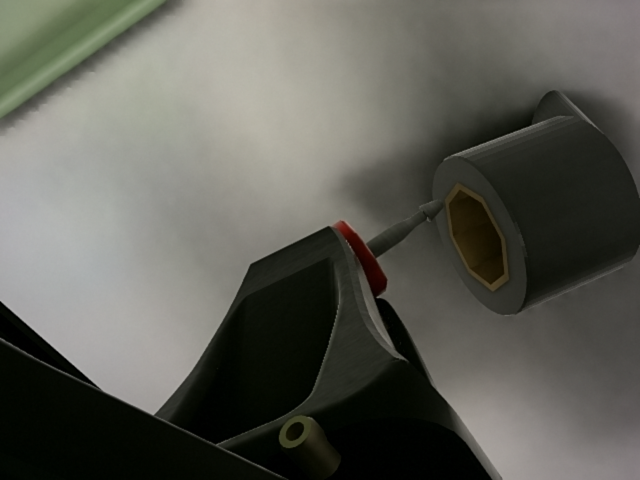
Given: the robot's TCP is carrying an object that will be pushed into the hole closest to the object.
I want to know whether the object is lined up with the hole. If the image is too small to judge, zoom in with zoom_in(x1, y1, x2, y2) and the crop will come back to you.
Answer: zoom_in(280, 20, 600, 340)
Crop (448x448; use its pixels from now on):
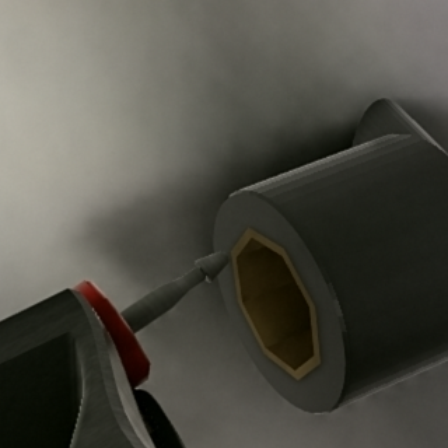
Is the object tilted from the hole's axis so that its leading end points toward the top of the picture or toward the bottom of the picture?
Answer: up
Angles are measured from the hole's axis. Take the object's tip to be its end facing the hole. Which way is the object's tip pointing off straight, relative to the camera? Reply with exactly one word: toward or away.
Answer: toward
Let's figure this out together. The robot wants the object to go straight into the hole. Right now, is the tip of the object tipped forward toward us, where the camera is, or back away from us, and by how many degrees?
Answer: Forward toward us, 10 degrees.
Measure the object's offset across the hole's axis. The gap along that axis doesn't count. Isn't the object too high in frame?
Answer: Yes
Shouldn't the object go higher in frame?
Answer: No
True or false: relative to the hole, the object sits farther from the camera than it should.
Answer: False
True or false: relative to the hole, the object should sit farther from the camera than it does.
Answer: True
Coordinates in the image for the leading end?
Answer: (226, 255)
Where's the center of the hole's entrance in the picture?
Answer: (273, 304)
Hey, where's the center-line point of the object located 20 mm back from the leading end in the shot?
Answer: (119, 328)
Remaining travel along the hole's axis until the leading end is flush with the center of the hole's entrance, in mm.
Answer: 6.0 mm
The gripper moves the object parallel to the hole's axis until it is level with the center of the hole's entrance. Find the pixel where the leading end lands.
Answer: (260, 242)
